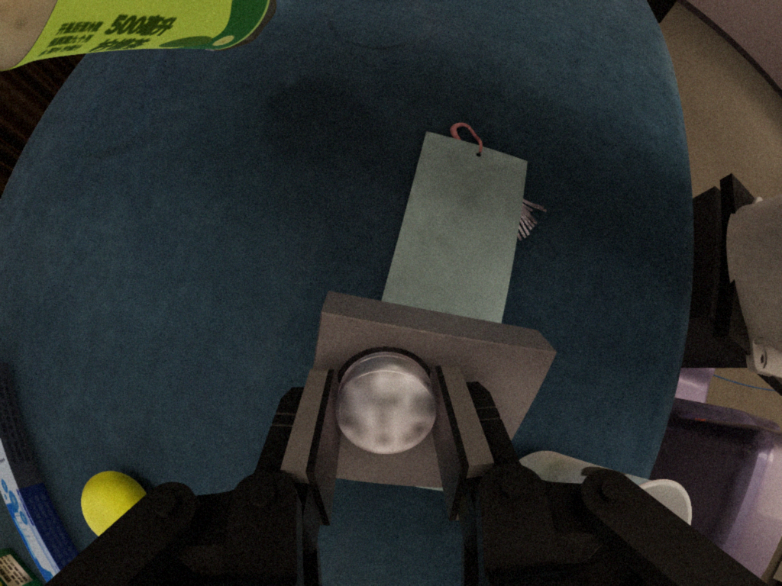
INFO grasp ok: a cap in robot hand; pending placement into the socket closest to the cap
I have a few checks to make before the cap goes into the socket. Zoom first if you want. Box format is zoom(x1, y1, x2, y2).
zoom(320, 310, 490, 480)
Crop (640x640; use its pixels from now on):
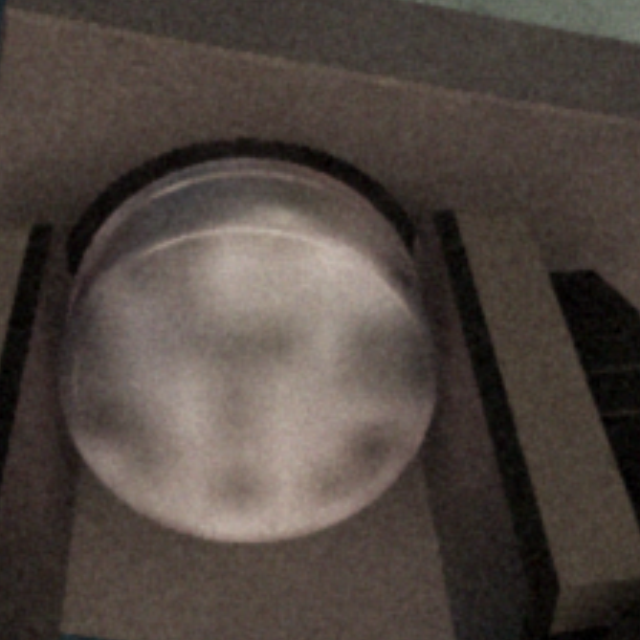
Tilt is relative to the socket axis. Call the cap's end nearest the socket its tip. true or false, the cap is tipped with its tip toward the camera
false
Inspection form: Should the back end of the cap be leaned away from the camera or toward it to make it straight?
The back end should be leaned 14° away from the camera.
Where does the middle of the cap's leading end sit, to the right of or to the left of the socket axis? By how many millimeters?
0.2 mm right
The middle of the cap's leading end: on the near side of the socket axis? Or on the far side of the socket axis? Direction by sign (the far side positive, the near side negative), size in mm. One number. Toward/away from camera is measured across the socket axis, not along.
-0.5
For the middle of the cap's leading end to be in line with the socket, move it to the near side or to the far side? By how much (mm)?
0.5 mm to the far side
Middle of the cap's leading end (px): (246, 323)
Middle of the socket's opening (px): (243, 298)
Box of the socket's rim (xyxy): [57, 140, 428, 431]
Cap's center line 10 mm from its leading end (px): (248, 381)
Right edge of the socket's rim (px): (428, 287)
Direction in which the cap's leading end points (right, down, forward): [-0.02, -0.12, 0.99]
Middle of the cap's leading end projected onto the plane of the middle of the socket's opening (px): (245, 293)
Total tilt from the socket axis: 14°
